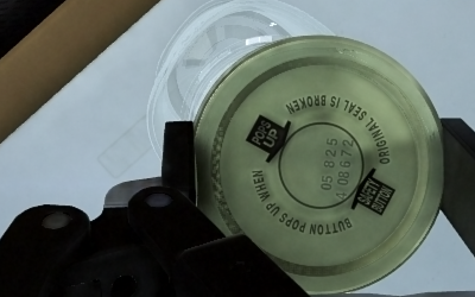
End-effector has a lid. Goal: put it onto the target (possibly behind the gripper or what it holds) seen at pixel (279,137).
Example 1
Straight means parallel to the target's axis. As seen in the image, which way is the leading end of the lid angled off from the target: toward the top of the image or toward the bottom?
bottom
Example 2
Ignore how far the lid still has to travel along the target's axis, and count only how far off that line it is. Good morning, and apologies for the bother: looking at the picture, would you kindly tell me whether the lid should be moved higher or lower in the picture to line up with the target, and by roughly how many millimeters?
Lower, by 1.8 mm
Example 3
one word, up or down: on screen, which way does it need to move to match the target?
down
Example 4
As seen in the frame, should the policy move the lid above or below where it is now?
Below
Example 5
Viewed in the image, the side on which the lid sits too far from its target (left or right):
Right
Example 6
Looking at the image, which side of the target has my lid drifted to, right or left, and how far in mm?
Right, 3.0 mm
